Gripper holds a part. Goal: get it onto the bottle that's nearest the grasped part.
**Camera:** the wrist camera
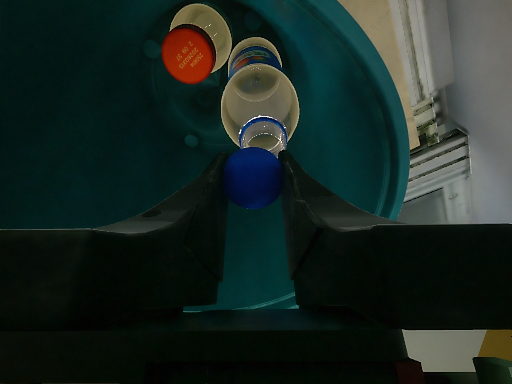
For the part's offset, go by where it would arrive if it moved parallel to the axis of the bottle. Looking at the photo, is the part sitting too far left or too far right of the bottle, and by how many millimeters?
Too far left, 7 mm
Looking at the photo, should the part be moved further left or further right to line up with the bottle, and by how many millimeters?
Further right, 7 mm
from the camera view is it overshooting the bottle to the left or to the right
to the left
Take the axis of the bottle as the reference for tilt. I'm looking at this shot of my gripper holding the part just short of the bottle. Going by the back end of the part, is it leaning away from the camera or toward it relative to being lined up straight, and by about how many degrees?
Toward the camera, 4°
